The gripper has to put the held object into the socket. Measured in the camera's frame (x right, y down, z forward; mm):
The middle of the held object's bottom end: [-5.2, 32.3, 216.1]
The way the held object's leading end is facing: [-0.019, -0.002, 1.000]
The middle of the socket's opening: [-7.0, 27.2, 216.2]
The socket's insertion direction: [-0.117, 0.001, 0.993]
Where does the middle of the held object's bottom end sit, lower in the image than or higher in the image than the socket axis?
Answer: Lower
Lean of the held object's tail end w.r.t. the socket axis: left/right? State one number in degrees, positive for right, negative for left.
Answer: -6
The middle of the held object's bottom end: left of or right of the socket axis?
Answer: Right
